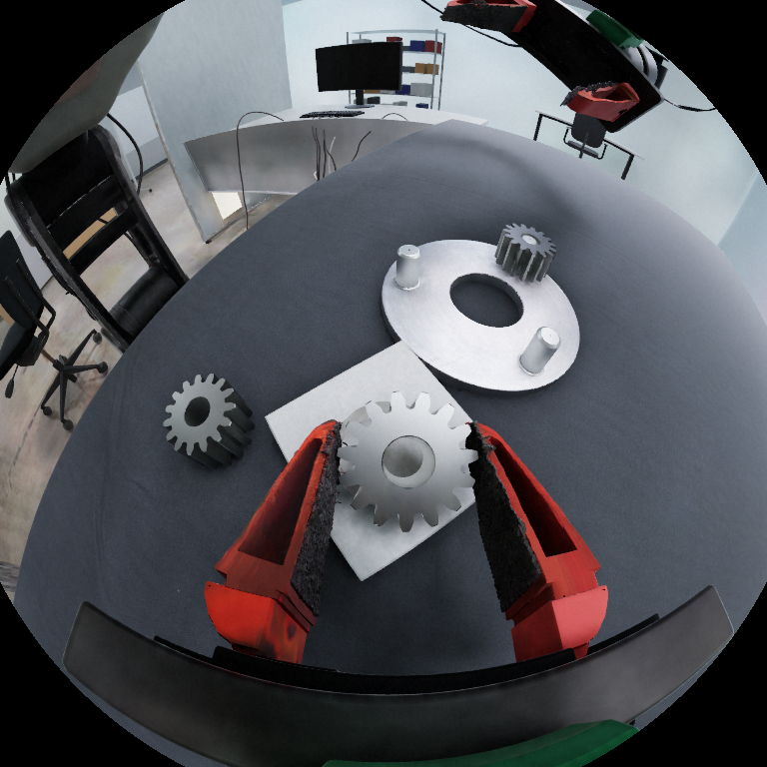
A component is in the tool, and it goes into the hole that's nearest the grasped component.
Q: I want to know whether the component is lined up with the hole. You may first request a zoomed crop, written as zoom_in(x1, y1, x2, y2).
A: zoom_in(300, 320, 550, 570)
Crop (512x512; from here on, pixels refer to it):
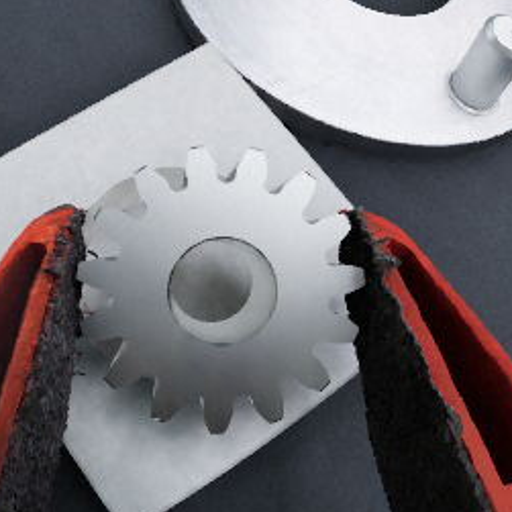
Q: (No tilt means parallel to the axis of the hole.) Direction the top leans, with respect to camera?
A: Toward the camera.
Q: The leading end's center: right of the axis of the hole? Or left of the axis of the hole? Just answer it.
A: Right
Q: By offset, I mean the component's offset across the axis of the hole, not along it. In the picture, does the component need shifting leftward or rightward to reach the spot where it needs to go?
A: It needs shifting leftward.
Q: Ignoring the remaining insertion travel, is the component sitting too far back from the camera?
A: No.
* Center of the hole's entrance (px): (179, 269)
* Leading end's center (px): (211, 281)
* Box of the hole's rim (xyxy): [66, 167, 292, 383]
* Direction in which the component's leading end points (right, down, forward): [0.00, 0.19, 0.98]
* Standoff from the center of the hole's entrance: 7.4 mm
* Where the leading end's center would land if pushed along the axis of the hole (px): (208, 291)
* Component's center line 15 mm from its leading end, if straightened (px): (217, 256)
